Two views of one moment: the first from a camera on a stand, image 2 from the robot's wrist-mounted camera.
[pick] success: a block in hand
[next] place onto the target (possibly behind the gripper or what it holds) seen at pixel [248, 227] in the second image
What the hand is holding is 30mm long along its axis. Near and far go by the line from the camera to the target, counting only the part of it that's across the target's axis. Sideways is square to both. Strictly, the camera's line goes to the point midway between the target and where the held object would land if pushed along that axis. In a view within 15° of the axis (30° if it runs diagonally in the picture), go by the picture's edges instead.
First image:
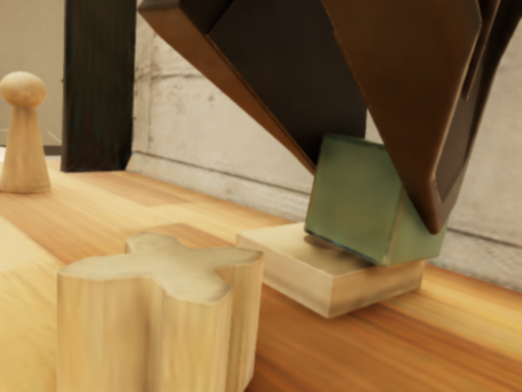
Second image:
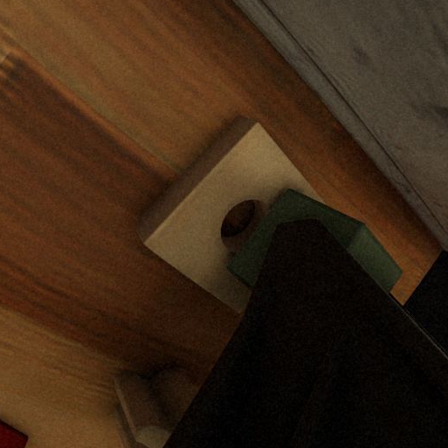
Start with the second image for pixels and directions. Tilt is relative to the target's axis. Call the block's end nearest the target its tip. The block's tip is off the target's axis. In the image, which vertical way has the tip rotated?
Down
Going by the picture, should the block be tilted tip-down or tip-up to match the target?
tip-up
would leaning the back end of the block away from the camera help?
no
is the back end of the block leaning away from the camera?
yes
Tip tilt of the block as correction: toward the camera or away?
As correction, the tip should be tilted 3.5° away from the camera.
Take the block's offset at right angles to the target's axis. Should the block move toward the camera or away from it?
toward
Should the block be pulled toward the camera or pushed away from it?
pulled
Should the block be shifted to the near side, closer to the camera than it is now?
Yes
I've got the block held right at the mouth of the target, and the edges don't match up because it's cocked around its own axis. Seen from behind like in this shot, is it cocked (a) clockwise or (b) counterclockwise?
b
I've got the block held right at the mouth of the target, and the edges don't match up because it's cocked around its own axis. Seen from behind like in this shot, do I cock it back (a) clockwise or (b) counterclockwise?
a
